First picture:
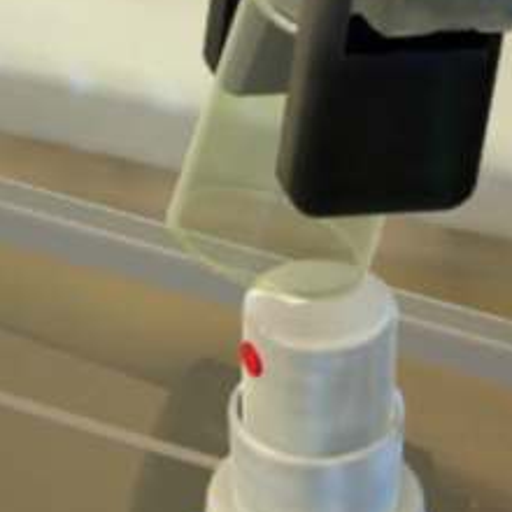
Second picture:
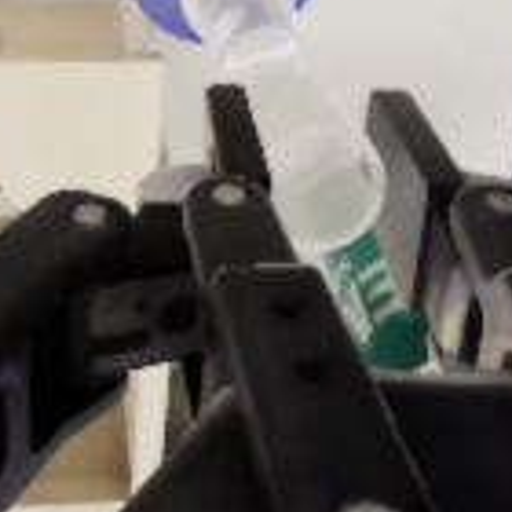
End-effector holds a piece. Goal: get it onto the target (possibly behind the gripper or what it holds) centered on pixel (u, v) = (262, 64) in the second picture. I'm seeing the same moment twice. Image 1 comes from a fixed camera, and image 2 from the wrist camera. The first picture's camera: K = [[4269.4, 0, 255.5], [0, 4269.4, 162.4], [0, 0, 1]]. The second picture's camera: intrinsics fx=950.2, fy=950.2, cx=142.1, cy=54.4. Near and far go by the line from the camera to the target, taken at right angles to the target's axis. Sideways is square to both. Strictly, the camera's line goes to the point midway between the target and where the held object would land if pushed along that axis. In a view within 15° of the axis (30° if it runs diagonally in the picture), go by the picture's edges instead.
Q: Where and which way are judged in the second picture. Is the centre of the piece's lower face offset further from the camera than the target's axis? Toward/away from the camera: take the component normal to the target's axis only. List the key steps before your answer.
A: The second picture: leading end at (286, 131), target at (262, 64)
The first picture: leading end at (266, 245), target at (320, 301)
Let g be the gap along the axis, d the offset away from the second picture's camera, and s the offset to the right in the second picture
s ≈ -0.1 mm
In the second picture it looks 13.8 mm out along the axis: 0.56 g + 0.83 d = 13.8
In the first picture it looks 6.4 mm out along the axis: 0.78 g - 0.42 d - 0.47 s = 6.4
Solving: g = 12.5 mm, d = 8.2 mm
Final answer: Yes
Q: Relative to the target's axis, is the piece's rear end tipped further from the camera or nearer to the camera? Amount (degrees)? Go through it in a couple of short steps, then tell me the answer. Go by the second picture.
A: If it were straight, the piece would be seen about 38° from end-on
It's seen about 20° from end-on
Its rear end leans 38 - 20 = 18° nearer to the camera, so its leading end points further from the camera
Final answer: Nearer, 18 deg
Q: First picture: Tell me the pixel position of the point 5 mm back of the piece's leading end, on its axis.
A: (279, 208)
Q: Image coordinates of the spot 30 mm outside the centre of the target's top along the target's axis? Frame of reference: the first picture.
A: (323, 95)
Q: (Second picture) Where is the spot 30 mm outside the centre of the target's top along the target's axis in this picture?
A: (294, 153)
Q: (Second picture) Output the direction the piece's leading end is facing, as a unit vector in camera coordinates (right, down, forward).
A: [-0.02, -0.22, 0.97]
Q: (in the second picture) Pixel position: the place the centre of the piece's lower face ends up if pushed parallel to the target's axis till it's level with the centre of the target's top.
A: (273, 95)
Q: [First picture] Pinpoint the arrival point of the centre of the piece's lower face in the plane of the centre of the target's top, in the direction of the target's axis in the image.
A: (266, 329)
